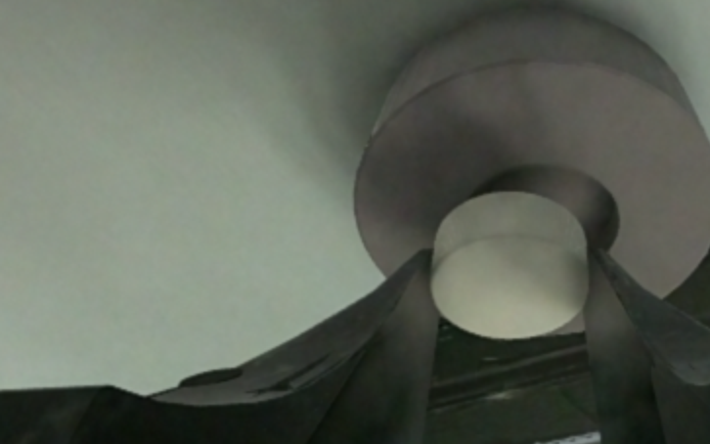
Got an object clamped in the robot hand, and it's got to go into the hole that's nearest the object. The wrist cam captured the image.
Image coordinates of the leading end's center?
(511, 249)

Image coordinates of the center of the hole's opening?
(540, 227)

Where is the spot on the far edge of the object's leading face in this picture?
(512, 297)

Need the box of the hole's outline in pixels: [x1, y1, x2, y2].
[460, 163, 619, 280]

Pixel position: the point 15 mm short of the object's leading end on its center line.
(510, 290)

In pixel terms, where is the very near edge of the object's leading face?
(509, 191)

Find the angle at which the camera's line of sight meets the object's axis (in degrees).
45.6 degrees

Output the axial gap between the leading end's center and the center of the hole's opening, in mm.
7 mm

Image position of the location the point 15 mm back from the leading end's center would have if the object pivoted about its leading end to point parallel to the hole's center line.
(509, 290)

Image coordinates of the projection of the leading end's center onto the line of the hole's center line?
(541, 244)

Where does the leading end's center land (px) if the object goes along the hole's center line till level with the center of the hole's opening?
(511, 231)

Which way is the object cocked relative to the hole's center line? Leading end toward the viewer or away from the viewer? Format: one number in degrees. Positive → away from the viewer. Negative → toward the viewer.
0.0

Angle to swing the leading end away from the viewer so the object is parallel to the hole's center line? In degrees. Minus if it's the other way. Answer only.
0.0

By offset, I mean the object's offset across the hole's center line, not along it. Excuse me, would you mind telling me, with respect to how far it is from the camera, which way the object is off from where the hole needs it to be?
Too far from the camera

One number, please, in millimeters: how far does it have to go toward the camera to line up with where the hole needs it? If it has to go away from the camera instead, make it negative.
+2 mm

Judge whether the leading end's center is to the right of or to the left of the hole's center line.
left

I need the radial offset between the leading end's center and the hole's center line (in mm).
9 mm
